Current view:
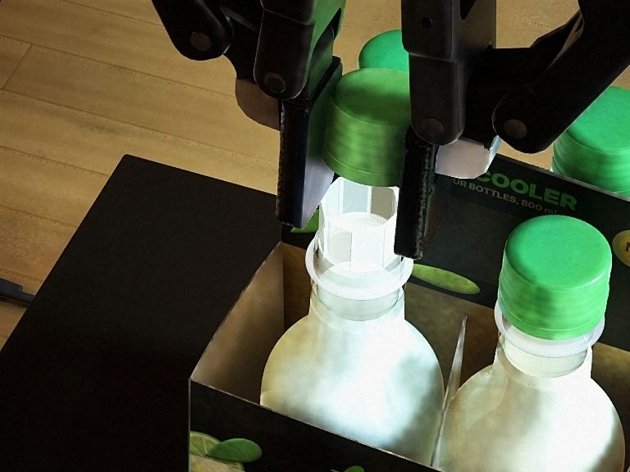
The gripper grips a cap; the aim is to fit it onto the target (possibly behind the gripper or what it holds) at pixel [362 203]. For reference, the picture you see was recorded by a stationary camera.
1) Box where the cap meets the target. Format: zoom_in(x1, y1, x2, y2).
zoom_in(270, 60, 460, 250)
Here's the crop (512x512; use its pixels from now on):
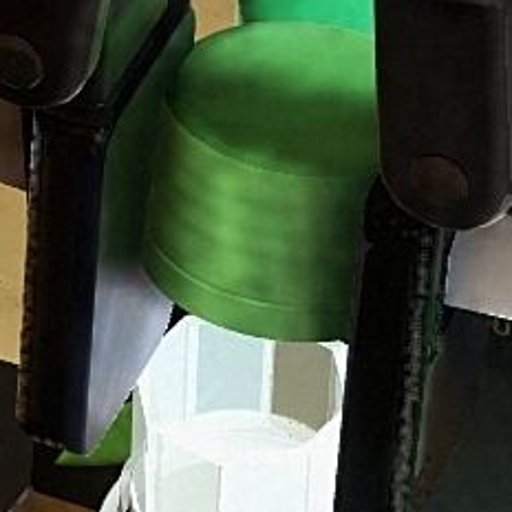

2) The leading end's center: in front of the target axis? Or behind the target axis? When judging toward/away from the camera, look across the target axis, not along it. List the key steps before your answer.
Leading end at [285, 259], target at [248, 385]
Gap along the axis ≈ 14.7 mm
Pushed straight on, it lands at [278, 379]
Its miss has a component of 7.8 px away from the viewer
Scale that way ≈ 7.87 px/mm
Offset = 7.8 / 7.87 = 1.0 mm
So: behind

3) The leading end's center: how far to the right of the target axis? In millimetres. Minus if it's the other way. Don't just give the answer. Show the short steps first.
Leading end at [285, 259], target at [248, 385]
Gap along the axis ≈ 14.7 mm
Pushed straight on, it lands at [278, 379]
Its miss has a component of 29.6 px to the right
Scale that way ≈ 11.23 px/mm
Offset = 29.6 / 11.23 = 2.6 mm
So: +2.6

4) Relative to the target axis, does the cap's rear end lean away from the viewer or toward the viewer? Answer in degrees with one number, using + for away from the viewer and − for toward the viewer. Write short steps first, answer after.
If it were straight, the cap would be seen about 47° from end-on
It's seen about 57° from end-on
Its rear end leans 57 - 47 = 10° away from the viewer, so its leading end points toward the viewer
So: +10

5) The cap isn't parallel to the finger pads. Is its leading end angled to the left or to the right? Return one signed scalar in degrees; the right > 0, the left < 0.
0

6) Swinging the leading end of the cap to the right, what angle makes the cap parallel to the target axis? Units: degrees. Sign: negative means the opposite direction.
+4

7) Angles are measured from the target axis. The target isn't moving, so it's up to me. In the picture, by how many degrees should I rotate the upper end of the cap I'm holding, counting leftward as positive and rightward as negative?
4°
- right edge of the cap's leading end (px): [432, 275]
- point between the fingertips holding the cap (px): [248, 425]
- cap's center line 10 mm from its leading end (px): [298, 163]
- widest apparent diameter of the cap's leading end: 296 px
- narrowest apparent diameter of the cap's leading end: 161 px
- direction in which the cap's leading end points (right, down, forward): [-0.10, 0.81, 0.58]
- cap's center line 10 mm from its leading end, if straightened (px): [289, 175]
